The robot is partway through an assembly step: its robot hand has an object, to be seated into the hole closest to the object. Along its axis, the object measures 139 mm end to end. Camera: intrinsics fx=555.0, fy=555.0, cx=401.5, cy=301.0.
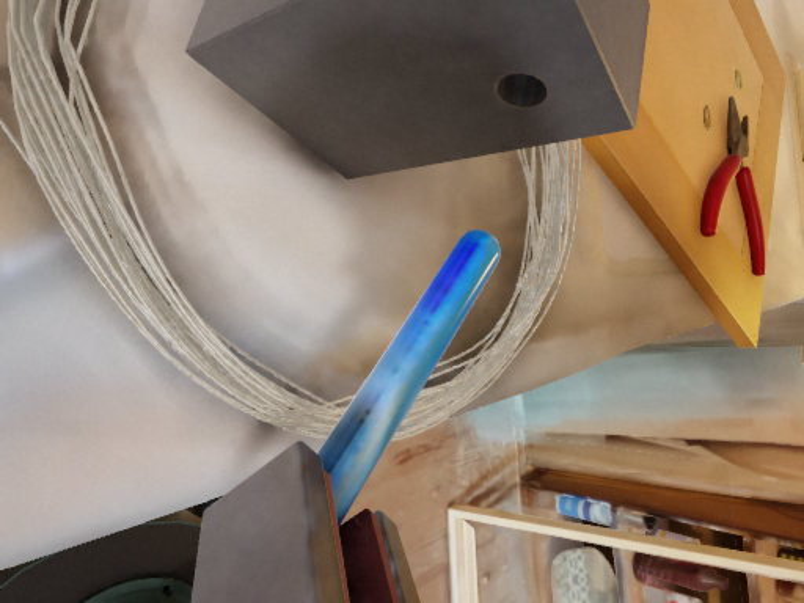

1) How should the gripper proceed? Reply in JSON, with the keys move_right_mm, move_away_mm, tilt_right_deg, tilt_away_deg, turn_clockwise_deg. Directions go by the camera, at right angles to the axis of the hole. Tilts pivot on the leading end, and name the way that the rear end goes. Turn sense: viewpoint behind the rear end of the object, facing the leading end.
{"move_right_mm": 1.7, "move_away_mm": 0.2, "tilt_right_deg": 17, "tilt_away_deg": 17, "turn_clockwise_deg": 0}
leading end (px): (485, 240)
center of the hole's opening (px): (521, 91)
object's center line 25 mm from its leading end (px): (426, 333)
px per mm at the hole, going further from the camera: 3.0
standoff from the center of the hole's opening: 36.7 mm
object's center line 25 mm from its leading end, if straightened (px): (463, 359)
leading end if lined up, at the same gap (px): (493, 242)
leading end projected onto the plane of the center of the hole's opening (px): (514, 89)
